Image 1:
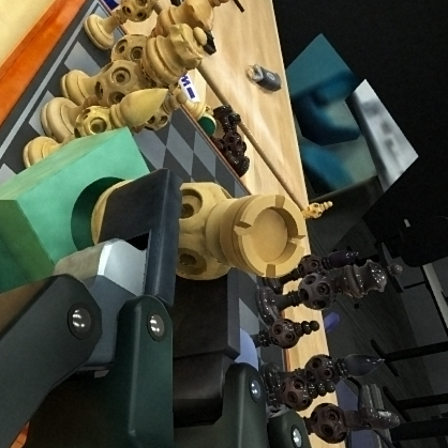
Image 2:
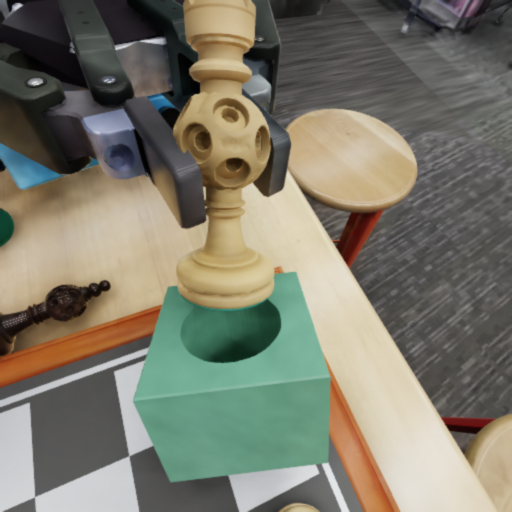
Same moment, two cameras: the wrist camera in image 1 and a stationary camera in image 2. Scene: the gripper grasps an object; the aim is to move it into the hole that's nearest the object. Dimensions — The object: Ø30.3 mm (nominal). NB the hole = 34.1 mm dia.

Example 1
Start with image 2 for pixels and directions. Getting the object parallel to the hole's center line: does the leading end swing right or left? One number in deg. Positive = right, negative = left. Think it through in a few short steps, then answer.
Leading end at [226, 288]
50 mm back along its center line: [224, 117]
If it were straight, that would be at [196, 120]
The difference has a component of 28.8 px right
At about 3.98 px/mm, that's 28.8 / 3.98 = 7.2 mm
Its back end leans asin(7.2 / 50) = 8° that way, so its leading end points left
Answer: 8
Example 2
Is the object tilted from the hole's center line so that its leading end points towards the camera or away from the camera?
Towards
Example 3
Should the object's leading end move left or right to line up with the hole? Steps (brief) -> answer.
Leading end at [226, 288], hole at [231, 323]
Gap along the axis ≈ 13.9 mm
Pushed straight in, it lands at [232, 321]
Its miss has a component of 2.0 px right
Scale that way ≈ 2.96 px/mm
Offset = 2.0 / 2.96 = 0.7 mm
Answer: Left
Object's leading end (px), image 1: [130, 224]
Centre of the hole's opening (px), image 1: [111, 222]
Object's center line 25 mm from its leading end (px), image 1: [163, 225]
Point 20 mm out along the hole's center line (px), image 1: [143, 225]
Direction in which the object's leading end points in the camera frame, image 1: [-0.38, 0.05, 0.92]
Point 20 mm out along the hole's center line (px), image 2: [222, 274]
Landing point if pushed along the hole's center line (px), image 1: [109, 222]
